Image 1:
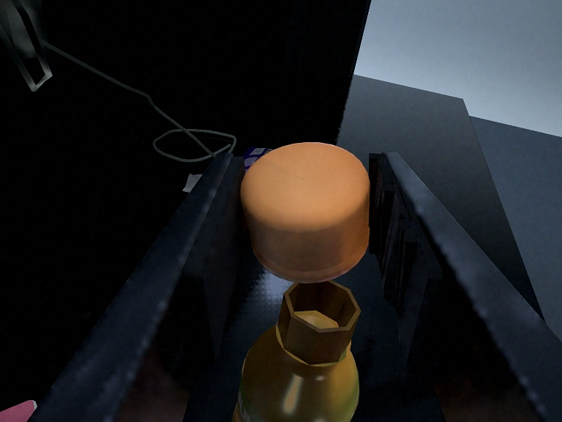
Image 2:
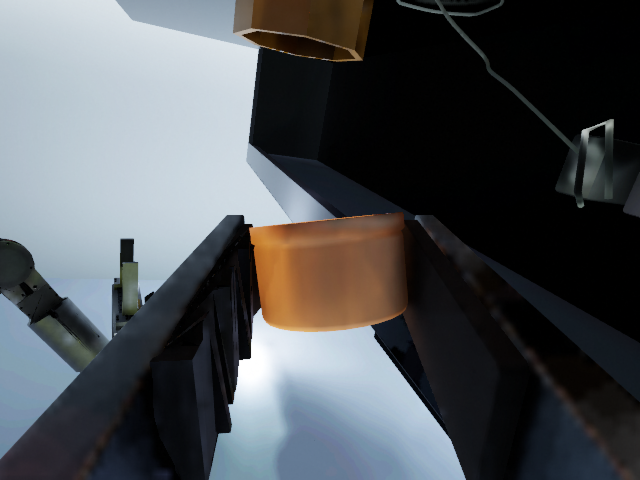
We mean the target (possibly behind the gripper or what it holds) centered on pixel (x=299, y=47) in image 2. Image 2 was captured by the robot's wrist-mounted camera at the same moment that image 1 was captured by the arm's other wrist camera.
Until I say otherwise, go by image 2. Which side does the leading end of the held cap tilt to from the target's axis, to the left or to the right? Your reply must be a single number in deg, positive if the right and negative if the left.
-15
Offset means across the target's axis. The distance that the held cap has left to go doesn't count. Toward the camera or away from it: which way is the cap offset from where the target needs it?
Toward
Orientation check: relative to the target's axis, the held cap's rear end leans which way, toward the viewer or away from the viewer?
Toward
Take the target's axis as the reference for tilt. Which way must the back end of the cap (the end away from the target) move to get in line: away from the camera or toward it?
Away from the camera
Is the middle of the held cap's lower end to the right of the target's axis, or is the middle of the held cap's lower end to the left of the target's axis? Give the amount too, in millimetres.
10.7 mm right
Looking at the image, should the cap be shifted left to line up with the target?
Yes
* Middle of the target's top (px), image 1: (322, 301)
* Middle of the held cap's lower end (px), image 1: (309, 233)
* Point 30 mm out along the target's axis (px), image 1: (344, 226)
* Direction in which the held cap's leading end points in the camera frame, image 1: [0.13, 0.69, 0.72]
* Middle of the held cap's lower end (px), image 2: (325, 219)
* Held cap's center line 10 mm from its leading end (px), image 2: (330, 268)
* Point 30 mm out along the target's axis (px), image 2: (278, 196)
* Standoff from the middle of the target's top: 31.4 mm
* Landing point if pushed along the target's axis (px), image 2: (356, 51)
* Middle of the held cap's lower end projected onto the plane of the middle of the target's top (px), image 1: (289, 316)
